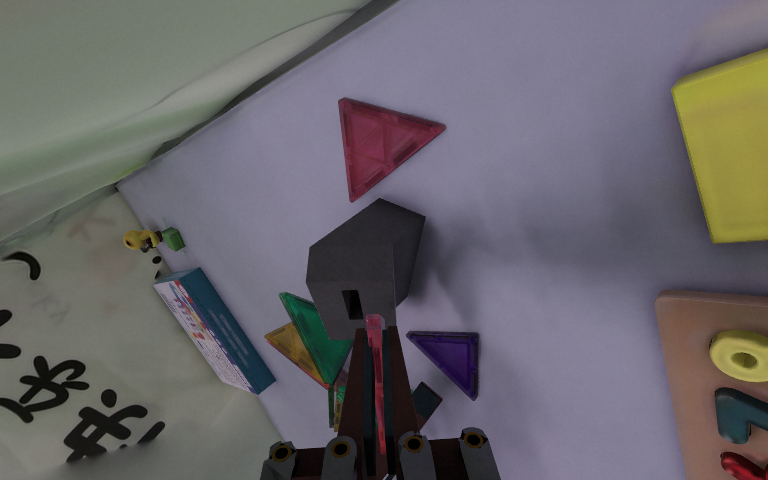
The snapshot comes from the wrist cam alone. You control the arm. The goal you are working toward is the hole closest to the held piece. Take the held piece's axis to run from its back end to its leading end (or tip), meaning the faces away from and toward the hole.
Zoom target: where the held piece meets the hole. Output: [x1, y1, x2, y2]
[300, 260, 490, 450]
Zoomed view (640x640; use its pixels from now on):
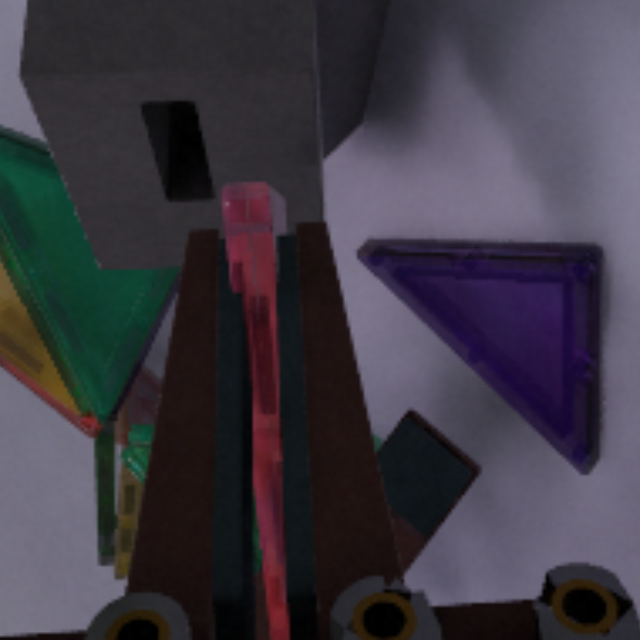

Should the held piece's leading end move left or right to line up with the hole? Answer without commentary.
left

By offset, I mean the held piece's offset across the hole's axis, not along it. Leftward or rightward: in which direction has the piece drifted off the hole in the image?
Rightward

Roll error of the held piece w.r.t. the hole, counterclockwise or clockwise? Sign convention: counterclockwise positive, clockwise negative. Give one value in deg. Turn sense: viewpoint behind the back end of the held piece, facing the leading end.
0

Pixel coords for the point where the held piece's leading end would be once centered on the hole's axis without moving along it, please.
[178, 205]

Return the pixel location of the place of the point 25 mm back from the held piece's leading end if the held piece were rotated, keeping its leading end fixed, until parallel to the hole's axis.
[268, 342]

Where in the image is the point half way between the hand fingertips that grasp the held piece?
[262, 300]

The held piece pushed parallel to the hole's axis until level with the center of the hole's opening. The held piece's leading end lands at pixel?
[267, 148]

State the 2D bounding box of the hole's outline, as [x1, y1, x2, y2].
[139, 100, 216, 201]

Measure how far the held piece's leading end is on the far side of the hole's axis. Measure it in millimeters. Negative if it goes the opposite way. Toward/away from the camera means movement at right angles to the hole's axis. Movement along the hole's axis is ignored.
-3

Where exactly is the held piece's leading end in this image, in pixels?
[267, 199]

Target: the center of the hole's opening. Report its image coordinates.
[180, 154]

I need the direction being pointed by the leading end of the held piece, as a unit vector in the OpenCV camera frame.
[-0.02, -0.54, 0.84]

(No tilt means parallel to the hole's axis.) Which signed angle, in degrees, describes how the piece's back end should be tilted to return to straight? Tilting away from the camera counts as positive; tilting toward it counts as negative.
+23°

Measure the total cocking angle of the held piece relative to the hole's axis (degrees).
23
